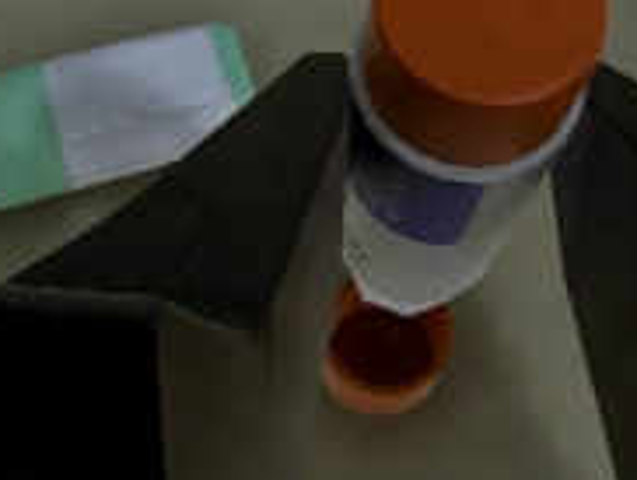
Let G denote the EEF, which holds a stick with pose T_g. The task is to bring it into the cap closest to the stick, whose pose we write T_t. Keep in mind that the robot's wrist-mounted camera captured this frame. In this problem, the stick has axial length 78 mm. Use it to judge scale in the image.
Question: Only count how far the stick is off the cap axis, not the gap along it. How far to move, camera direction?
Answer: 3.5 mm toward the camera.
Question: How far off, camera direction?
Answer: 3.5 mm too far from the camera.
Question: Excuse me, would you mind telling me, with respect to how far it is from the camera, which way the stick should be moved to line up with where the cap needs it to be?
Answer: Nearer the camera
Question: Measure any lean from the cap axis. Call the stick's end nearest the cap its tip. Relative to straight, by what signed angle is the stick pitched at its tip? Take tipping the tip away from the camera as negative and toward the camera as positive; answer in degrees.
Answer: -3.7°
